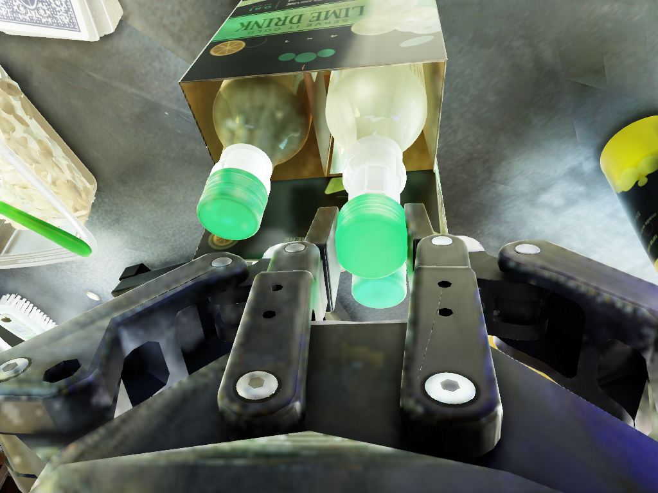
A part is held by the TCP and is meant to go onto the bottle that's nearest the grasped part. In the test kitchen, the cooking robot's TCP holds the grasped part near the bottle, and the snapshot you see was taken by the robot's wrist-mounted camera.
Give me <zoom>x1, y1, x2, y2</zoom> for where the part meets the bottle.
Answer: <zoom>320, 140, 450, 270</zoom>
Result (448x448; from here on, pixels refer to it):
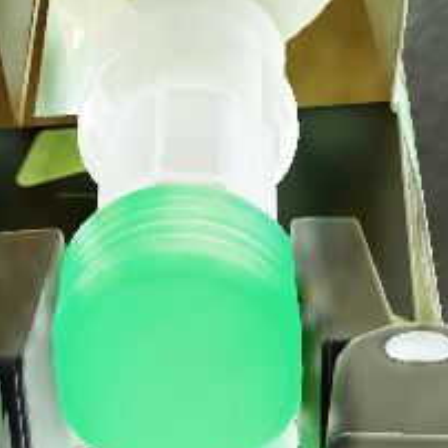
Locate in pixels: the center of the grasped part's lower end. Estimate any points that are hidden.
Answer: (180, 287)
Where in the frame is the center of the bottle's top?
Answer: (184, 238)
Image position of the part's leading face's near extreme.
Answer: (183, 176)
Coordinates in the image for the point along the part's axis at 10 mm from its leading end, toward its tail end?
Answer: (178, 334)
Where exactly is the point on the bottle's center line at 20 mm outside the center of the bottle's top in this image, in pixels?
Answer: (180, 377)
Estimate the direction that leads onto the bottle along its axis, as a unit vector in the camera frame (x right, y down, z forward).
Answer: [0.08, -0.75, 0.66]
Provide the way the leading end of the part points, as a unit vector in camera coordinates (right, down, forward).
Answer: [0.11, -0.52, 0.85]
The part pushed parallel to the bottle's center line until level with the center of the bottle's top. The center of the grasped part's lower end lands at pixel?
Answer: (181, 236)
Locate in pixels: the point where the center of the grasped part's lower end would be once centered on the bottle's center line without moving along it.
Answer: (183, 288)
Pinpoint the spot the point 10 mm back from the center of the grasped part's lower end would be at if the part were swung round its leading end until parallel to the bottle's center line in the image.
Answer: (178, 358)
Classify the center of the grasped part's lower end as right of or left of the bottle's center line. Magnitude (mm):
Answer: 0.3 mm left
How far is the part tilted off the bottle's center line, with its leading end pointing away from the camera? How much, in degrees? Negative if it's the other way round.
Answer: 17
